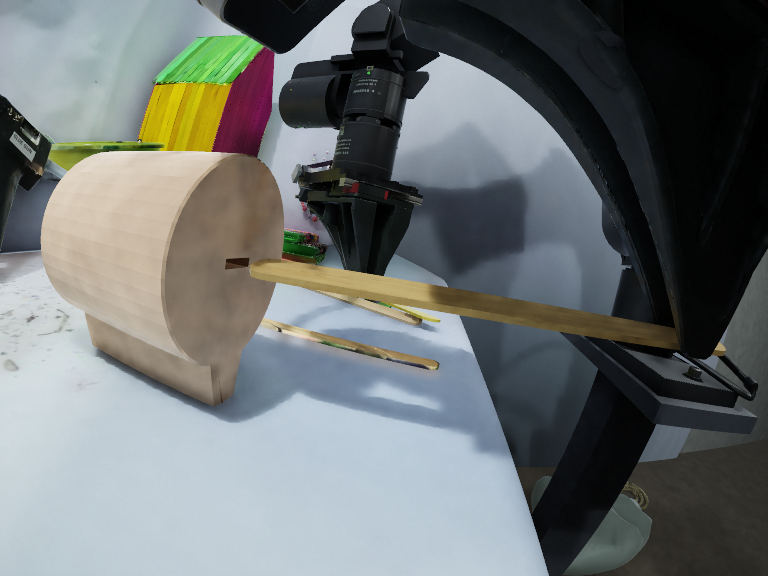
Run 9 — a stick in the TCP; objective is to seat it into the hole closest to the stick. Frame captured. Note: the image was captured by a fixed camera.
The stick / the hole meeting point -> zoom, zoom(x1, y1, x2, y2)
zoom(180, 220, 390, 430)
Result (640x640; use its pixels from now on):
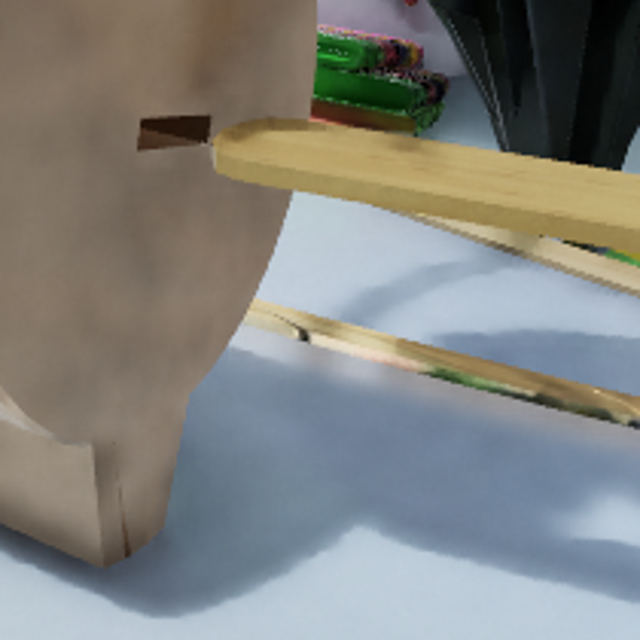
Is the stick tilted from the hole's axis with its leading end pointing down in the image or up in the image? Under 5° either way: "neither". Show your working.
Leading end at (222, 139)
30 mm back along its center line: (568, 199)
If it were straight, that would be at (565, 216)
The difference has a component of 17.8 px up in the image
At about 13.12 px/mm, that's 17.8 / 13.12 = 1.4 mm
Its rear end leans asin(1.4 / 30) = 3° that way, so its leading end points down in the image
Answer: neither
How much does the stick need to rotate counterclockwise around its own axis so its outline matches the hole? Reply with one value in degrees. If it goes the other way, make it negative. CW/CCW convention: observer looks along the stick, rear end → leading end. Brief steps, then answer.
Across its leading end, its midline runs from (222, 129) to (223, 149)
Matched to the hole, that would run from (224, 129) to (221, 150)
So it's rolled about 15° counterclockwise
Answer: -15
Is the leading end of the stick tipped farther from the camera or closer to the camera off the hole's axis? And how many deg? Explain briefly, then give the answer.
If it were straight, the stick would be seen about 61° from end-on
It's seen about 61° from end-on
Its rear end leans 61 - 61 = 0°
Answer: 0°
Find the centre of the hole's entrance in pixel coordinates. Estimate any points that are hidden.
(176, 131)
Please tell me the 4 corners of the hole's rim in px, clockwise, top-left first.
(141, 118), (212, 114), (207, 143), (136, 151)
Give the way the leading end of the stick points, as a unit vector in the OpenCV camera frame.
[-0.98, -0.17, 0.12]
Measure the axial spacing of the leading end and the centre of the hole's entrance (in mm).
5.1
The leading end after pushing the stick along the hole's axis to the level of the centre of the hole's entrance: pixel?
(174, 128)
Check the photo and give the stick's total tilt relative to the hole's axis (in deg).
3
